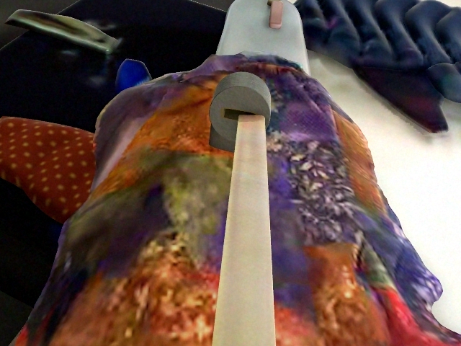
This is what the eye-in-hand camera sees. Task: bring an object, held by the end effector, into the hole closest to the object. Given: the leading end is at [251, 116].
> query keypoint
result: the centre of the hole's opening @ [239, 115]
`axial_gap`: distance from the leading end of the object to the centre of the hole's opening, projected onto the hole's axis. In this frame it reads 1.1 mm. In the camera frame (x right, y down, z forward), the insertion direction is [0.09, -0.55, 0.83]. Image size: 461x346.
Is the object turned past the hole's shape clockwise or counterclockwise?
counterclockwise
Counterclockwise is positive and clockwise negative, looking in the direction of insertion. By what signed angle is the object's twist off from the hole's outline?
+7°
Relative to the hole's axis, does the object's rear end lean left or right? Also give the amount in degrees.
right, 1°
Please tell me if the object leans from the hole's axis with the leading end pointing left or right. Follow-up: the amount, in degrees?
left, 1°
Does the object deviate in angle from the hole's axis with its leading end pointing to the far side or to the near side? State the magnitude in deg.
far side, 6°
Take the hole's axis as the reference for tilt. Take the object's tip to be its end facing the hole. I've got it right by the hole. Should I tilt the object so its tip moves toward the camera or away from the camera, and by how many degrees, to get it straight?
Tip toward the camera, 6°
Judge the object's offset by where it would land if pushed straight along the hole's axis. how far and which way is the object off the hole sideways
10.0 mm right
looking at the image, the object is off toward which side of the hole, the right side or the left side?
the right side
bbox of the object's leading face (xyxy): [239, 114, 264, 118]
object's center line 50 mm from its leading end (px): [250, 140]
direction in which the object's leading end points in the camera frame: [0.06, -0.46, 0.88]
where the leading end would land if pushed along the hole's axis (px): [251, 115]
